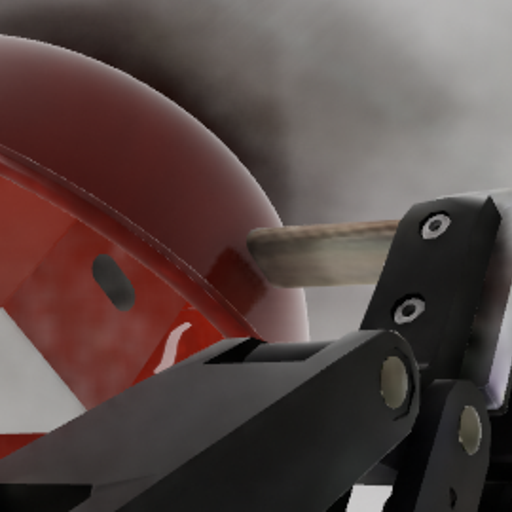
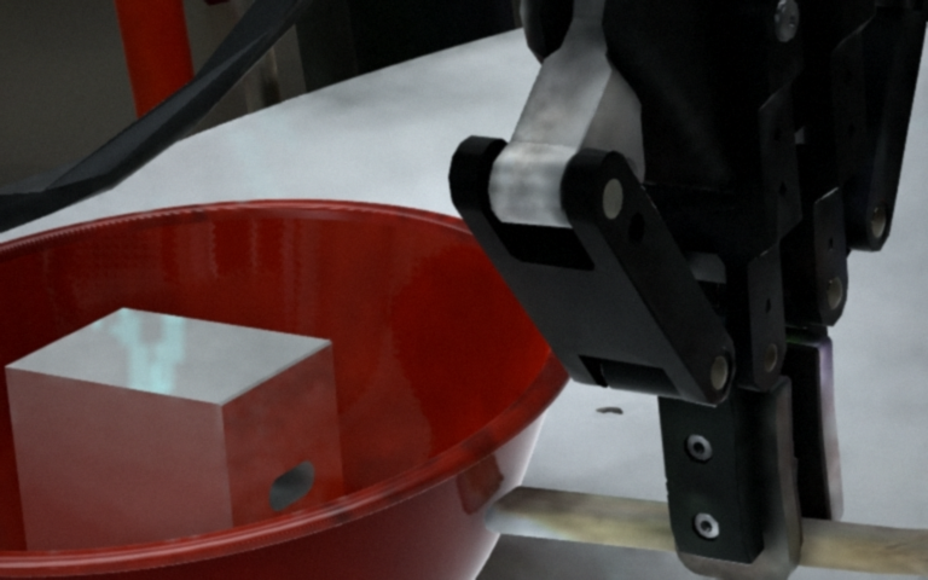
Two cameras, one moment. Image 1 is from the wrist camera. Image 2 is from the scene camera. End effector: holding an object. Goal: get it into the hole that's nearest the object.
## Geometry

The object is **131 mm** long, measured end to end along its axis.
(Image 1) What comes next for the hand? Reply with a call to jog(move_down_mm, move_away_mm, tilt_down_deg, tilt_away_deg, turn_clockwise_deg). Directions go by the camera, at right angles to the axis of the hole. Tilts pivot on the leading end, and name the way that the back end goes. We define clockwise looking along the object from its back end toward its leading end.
jog(1.0, 3.4, -3, 3, 0)
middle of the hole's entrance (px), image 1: (114, 282)
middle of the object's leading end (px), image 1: (263, 259)
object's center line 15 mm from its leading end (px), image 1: (323, 256)
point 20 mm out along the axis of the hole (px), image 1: (182, 274)
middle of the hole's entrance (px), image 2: (292, 486)
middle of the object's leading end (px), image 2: (501, 508)
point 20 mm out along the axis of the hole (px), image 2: (380, 502)
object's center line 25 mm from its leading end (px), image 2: (621, 520)
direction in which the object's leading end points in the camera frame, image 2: [-0.84, -0.04, 0.54]
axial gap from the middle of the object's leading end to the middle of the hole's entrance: 0.0445 m
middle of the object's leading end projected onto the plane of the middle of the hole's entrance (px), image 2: (300, 471)
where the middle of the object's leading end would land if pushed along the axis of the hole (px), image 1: (101, 279)
